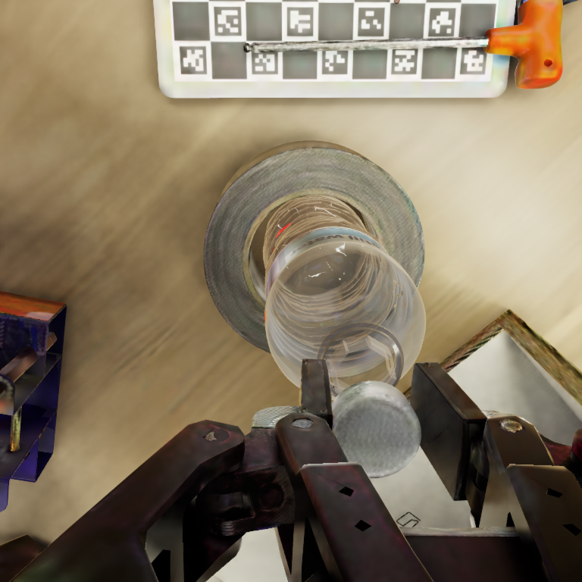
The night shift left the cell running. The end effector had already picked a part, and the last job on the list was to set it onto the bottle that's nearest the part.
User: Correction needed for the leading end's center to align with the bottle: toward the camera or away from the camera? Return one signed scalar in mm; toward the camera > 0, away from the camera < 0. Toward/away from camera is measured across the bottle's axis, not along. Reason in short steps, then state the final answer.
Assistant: Leading end at (369, 421), bottle at (363, 374)
Gap along the axis ≈ 17.5 mm
Pushed straight on, it lands at (360, 392)
Its miss has a component of 15.6 px away from the camera
Scale that way ≈ 2.76 px/mm
Offset = 15.6 / 2.76 = 5.7 mm
=> 5.7
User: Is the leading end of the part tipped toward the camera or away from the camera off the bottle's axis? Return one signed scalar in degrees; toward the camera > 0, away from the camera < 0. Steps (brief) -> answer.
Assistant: If it were straight, the part would be seen about 33° from end-on
It's seen about 32° from end-on
Its tail end leans 33 - 32 = 1° toward the camera, so its leading end points away from the camera
=> -1
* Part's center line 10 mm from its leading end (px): (376, 439)
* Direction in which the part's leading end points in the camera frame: [-0.06, -0.29, 0.96]
